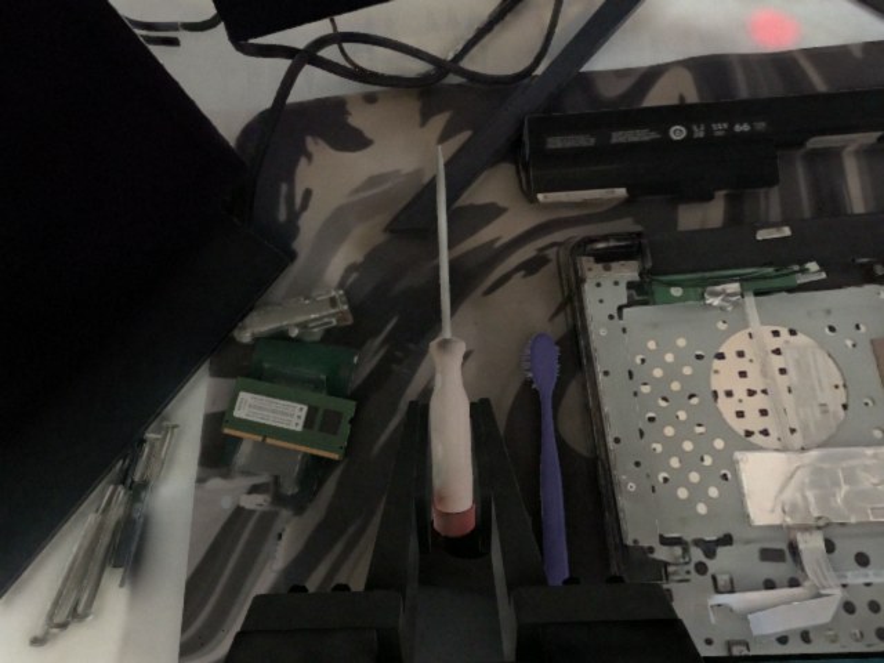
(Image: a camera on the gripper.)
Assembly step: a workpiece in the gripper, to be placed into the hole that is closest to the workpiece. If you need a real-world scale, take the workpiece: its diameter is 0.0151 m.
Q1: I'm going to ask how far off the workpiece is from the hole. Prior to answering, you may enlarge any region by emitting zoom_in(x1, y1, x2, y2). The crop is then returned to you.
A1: zoom_in(280, 380, 520, 620)
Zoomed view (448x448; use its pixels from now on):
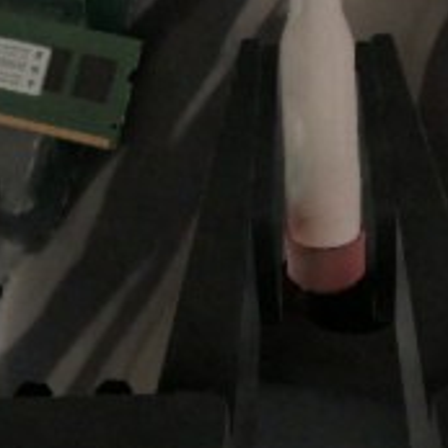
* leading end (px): [326, 275]
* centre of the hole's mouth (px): [351, 296]
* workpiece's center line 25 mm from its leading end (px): [321, 148]
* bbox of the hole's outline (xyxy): [298, 262, 404, 334]
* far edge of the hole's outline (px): [349, 262]
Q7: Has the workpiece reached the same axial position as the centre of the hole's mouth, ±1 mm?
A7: yes
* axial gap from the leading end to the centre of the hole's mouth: 0.7 mm
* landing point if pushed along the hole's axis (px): [326, 279]
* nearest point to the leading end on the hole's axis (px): [350, 292]
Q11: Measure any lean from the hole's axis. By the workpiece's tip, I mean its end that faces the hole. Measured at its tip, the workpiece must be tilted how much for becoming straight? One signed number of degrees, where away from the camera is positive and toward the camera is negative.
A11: +7°
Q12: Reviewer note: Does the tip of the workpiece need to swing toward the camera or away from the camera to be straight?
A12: The tip needs to swing 7° away from the camera.
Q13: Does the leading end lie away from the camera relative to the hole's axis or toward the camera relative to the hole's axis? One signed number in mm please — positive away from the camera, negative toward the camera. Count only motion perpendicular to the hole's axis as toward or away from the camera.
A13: 4.8
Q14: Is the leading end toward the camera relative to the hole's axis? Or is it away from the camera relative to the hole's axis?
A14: away
